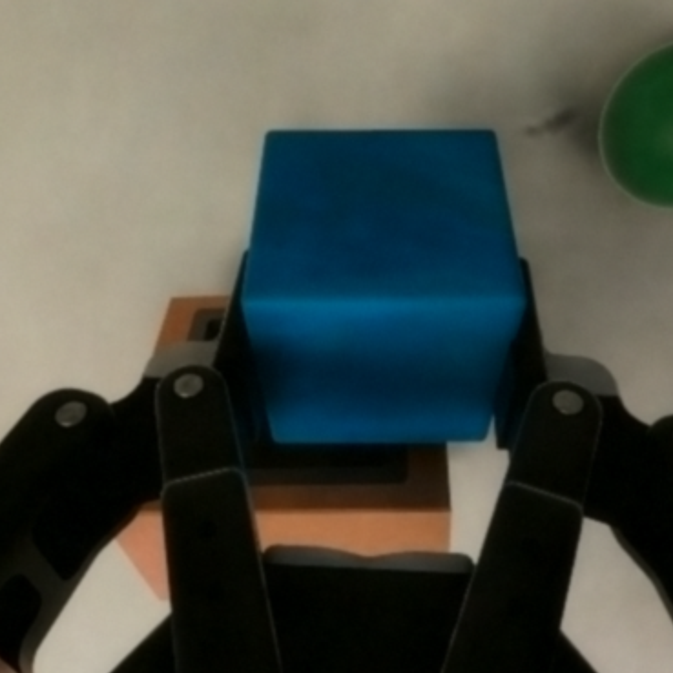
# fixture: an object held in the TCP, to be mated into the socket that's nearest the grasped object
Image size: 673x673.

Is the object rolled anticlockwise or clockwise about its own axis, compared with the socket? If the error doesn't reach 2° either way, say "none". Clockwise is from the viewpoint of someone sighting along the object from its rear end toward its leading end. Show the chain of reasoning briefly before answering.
Across its leading end, its midline runs from (280,359) to (476,358)
Matched to the socket, that would run from (280,357) to (476,360)
So it's rolled about 1° anticlockwise
=> none
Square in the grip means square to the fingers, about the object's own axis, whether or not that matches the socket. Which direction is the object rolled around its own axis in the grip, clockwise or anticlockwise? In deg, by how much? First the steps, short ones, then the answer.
Across its leading end, its midline runs from (280,359) to (476,358)
Square in the fingers, that would run from (281,354) to (476,363)
So it's rolled about 3° anticlockwise
=> Anticlockwise, 3°
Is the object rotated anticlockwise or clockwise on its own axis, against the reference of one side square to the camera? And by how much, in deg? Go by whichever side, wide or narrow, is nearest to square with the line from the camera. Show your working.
Across its leading end, its midline runs from (280,359) to (476,358)
Square to the camera, that would run from (280,356) to (476,361)
So it's rolled about 2° anticlockwise
=> Anticlockwise, 2°
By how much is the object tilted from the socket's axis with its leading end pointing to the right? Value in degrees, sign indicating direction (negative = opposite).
-3
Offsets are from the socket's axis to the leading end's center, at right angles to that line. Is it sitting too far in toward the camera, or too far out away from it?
Too far in toward the camera
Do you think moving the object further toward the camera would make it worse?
Yes
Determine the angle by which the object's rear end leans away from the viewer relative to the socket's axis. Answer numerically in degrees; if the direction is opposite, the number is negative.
-7
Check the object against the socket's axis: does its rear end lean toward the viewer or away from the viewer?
Toward
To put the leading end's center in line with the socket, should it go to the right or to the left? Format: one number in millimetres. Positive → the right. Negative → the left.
-24.2
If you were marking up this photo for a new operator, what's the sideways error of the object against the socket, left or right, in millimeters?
Right, 24.2 mm
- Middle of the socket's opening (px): (288,384)
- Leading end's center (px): (378,359)
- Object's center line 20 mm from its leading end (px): (379,306)
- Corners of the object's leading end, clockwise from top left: (287,286), (467,286), (486,444), (272,444)
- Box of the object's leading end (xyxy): [272, 286, 486, 444]
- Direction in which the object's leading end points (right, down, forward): [0.01, 0.57, 0.82]
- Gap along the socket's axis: 9.0 mm
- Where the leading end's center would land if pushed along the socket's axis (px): (380,382)
